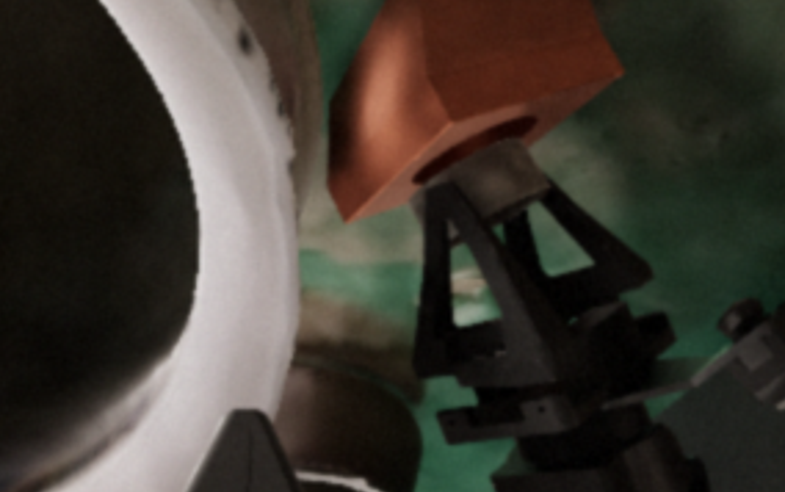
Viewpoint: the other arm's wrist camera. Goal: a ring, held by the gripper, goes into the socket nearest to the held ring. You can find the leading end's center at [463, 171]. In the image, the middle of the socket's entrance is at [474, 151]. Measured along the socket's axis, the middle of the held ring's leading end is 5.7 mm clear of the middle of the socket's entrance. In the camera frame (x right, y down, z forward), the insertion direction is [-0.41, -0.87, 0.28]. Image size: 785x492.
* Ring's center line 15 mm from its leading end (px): [480, 199]
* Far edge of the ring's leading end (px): [468, 179]
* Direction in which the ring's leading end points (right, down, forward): [-0.46, -0.85, 0.26]
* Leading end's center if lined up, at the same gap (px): [480, 162]
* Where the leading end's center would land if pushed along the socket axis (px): [457, 159]
